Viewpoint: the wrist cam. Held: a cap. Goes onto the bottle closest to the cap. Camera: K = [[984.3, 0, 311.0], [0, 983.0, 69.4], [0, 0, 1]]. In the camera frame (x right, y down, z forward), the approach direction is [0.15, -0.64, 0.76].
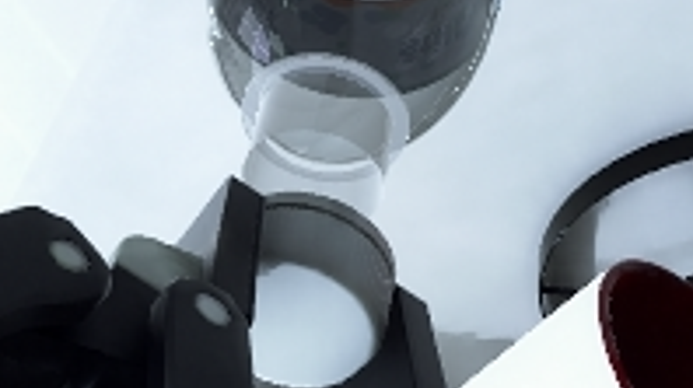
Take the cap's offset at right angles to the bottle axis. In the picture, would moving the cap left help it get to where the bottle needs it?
Yes
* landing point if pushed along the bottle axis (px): [329, 141]
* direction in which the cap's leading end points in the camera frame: [0.19, -0.52, 0.83]
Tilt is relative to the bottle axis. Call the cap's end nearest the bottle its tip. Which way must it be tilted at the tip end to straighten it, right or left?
left
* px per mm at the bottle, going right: 5.3
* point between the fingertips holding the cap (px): [293, 281]
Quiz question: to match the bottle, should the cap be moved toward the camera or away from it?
Toward it
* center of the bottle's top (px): [324, 125]
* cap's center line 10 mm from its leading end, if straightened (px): [297, 310]
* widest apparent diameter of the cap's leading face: 181 px
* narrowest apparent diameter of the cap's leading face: 131 px
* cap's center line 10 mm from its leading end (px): [294, 304]
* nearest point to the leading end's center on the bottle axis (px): [300, 244]
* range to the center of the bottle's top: 18.5 cm
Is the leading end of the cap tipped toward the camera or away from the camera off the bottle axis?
away
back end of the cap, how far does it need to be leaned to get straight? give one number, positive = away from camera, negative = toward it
+7°
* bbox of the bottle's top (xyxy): [240, 59, 409, 184]
